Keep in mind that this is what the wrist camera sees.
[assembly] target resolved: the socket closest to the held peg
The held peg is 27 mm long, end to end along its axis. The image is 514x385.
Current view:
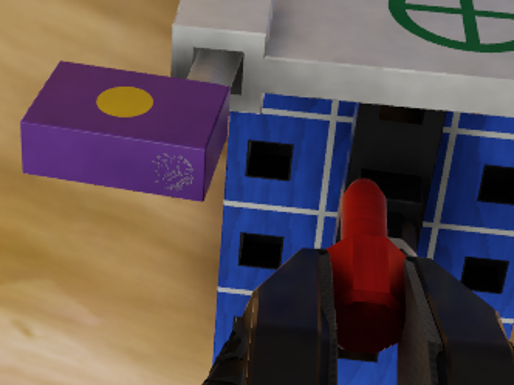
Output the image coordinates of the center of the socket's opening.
(403,103)
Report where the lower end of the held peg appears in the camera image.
(363,188)
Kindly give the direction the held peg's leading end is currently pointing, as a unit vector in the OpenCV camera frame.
[0.06, -0.54, 0.84]
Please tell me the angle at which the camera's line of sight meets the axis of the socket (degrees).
32
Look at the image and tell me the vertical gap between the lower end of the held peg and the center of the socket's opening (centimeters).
3.10
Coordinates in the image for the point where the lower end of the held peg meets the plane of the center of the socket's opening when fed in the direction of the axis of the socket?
(363,78)
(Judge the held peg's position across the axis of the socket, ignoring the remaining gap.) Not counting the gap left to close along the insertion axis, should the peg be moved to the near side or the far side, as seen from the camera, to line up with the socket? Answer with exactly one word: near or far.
far
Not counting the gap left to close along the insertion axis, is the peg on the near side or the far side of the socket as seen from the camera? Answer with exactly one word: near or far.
near
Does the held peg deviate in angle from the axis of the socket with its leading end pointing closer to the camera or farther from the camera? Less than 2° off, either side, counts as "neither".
Closer
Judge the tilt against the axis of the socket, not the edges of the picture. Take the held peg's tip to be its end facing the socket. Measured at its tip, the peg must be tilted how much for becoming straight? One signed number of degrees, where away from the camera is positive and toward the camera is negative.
+4°
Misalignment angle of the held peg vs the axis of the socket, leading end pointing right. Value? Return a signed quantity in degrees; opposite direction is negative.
0
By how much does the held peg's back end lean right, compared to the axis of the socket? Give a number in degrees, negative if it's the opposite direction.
0
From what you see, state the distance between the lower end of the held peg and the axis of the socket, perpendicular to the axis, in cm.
0.85
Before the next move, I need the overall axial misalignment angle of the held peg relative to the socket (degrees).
4
